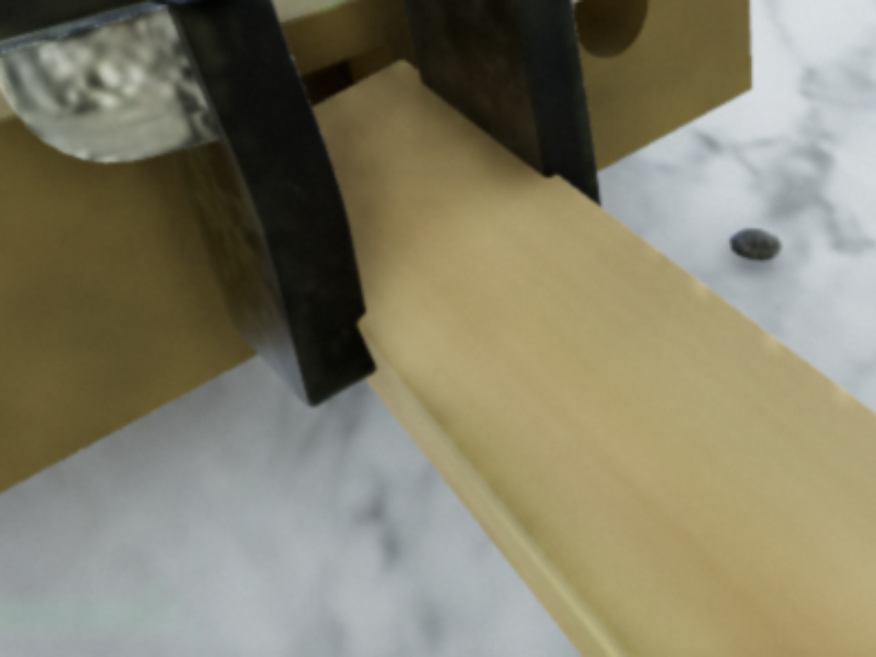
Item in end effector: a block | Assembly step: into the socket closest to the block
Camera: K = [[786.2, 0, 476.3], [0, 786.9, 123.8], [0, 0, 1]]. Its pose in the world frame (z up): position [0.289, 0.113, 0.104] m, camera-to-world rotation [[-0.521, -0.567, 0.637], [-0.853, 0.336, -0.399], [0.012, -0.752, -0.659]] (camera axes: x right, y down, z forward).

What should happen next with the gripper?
Swing the block's back end 5° to the left and 13° toward the top of the picture, pivoting on its leading end. Turn it 6° clockwise, as seen from its back end. Move the block 0.6 mm toward the top of the picture. Then push it straight in.
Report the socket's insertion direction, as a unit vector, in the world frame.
[0.95, 0.07, -0.32]
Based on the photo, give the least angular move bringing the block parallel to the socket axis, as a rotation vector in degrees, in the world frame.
[-2, 14, -2]
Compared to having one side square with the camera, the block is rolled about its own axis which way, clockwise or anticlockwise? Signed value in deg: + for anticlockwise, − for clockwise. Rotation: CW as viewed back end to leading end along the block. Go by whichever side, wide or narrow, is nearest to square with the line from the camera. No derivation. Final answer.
-21
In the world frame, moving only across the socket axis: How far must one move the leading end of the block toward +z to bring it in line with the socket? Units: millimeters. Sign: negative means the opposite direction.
+0.6
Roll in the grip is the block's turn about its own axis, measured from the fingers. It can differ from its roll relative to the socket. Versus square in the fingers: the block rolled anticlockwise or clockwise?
anticlockwise
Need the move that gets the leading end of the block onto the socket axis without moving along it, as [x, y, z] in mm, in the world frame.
[0.2, 0.0, 0.6]
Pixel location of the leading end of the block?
(329, 148)
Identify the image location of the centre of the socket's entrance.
(314, 133)
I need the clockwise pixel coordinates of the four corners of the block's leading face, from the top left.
(217, 154), (402, 56), (420, 142), (255, 240)
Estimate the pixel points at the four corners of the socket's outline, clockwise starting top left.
(194, 116), (389, 42), (414, 148), (235, 229)
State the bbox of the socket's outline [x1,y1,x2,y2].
[194, 42, 414, 229]
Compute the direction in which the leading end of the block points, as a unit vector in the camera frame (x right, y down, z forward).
[-0.62, -0.47, 0.63]
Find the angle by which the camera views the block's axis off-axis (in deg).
44°
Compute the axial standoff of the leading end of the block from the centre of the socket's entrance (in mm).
4.3 mm
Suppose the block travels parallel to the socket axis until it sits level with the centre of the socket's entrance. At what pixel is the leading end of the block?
(315, 138)
